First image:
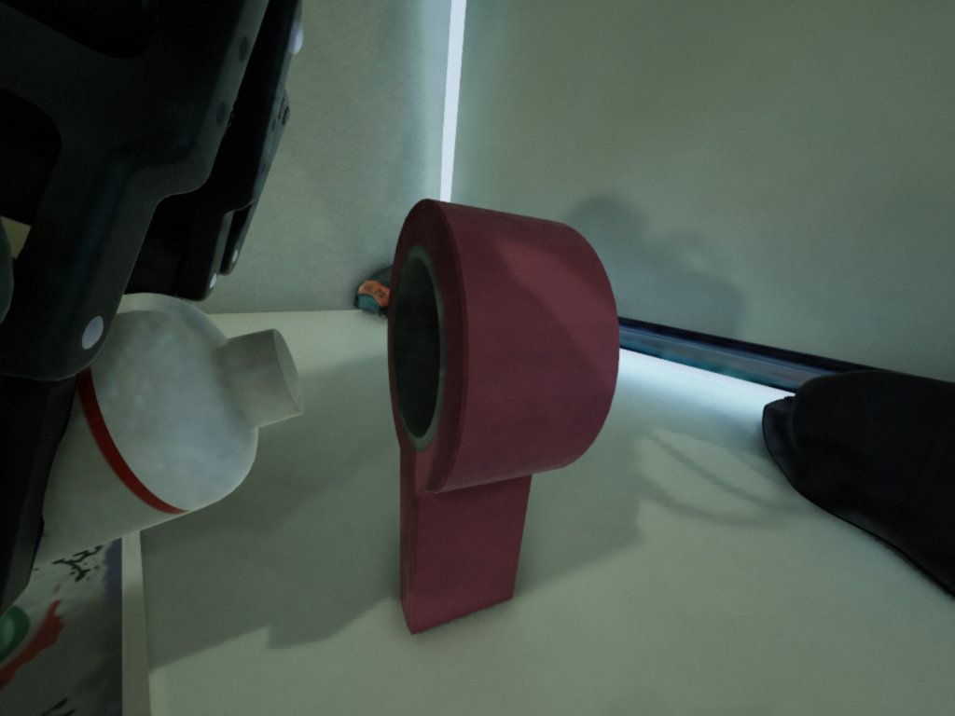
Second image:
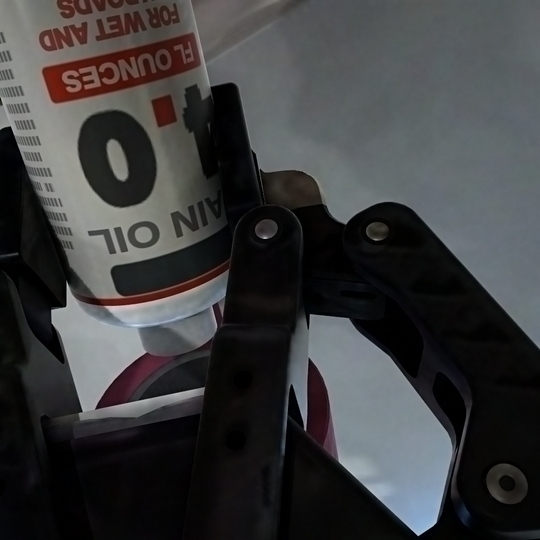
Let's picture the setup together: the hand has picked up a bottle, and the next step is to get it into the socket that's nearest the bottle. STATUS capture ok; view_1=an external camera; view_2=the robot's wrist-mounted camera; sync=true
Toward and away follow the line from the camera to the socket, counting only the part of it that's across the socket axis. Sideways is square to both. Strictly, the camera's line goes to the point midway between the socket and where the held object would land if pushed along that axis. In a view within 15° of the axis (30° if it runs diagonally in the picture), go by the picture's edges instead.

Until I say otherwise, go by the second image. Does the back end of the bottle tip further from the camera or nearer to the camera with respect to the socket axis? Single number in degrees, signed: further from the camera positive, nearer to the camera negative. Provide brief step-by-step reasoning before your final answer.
If it were straight, the bottle would be seen about 47° from end-on
It's seen about 62° from end-on
Its back end leans 62 - 47 = 15° further from the camera, so its leading end points nearer to the camera
Answer: 15

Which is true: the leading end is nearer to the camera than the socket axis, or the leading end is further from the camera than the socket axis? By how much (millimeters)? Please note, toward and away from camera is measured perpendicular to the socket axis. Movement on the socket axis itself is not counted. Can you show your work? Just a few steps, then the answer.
The second image: leading end at [180, 335], socket at [205, 414]
The first image: leading end at [290, 371], socket at [411, 348]
Let g be the gap along the axis, d the offset away from the second image's camera, and s the offset to the right in the second image
s ≈ 0.8 mm
In the second image it looks 20.3 mm out along the axis: 0.64 g + 0.77 d = 20.3
In the first image it looks 25.6 mm out along the axis: 0.97 g + 0.01 d + 0.24 s = 25.6
Solving: g = 26.1 mm, d = 4.6 mm
Answer: 4.6 mm further

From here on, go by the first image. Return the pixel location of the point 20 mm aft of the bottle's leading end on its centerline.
[178, 400]

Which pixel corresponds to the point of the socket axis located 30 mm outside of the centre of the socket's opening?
[267, 350]

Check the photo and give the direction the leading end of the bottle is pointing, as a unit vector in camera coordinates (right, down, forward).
[0.90, -0.28, 0.33]

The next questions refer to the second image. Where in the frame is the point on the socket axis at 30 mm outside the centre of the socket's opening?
[177, 337]

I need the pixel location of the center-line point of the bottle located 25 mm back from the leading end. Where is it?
[153, 244]

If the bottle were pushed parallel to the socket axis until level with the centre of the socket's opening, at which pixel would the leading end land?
[203, 401]

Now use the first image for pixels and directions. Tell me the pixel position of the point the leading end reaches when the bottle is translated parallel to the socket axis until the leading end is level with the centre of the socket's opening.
[411, 366]
